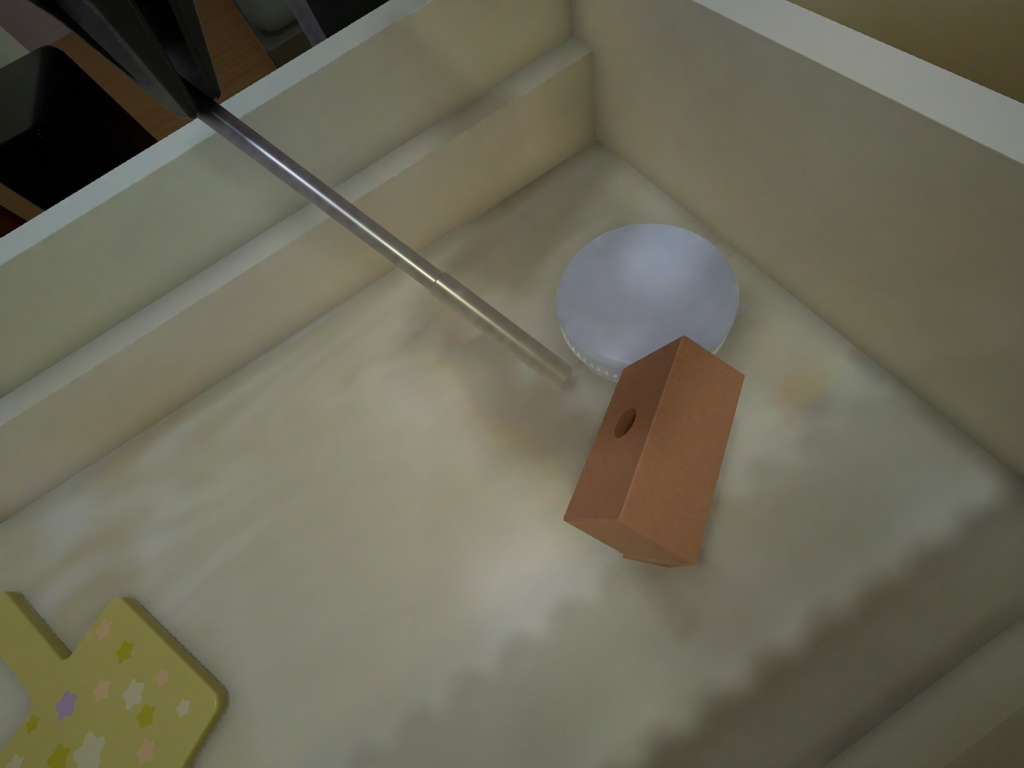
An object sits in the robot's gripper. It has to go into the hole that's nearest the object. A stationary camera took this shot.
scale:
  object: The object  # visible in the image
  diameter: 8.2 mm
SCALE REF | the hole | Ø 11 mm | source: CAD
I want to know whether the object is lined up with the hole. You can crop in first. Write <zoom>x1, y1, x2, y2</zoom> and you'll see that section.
<zoom>510, 260, 720, 470</zoom>
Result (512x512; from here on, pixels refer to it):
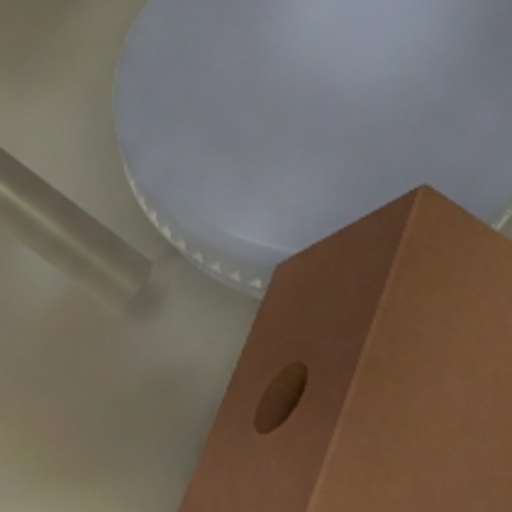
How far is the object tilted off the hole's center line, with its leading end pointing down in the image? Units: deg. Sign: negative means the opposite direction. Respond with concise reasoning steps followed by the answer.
Leading end at (133, 286)
10 mm back along its center line: (72, 241)
If it were straight, that would be at (69, 247)
The difference has a component of 6.7 px up in the image
At about 7.71 px/mm, that's 6.7 / 7.71 = 0.9 mm
Its tail end leans asin(0.9 / 10) = 5° that way, so its leading end points down in the image
So: 5
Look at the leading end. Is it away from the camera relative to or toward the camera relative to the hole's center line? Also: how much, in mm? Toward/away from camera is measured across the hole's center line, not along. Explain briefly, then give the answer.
Leading end at (133, 286), hole at (280, 397)
Gap along the axis ≈ 24.4 mm
Pushed straight in, it lands at (283, 379)
Its miss has a component of 7.5 px away from the camera
Scale that way ≈ 3.06 px/mm
Offset = 7.5 / 3.06 = 2.5 mm
So: away, 2.5 mm
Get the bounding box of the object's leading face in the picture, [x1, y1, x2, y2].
[113, 261, 152, 311]
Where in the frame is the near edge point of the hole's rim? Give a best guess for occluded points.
(295, 407)
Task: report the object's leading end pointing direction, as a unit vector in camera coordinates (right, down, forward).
[0.80, 0.59, 0.10]
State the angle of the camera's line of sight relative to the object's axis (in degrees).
79°
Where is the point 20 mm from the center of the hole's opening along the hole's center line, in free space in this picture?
(155, 321)
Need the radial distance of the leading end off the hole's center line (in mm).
3.4 mm
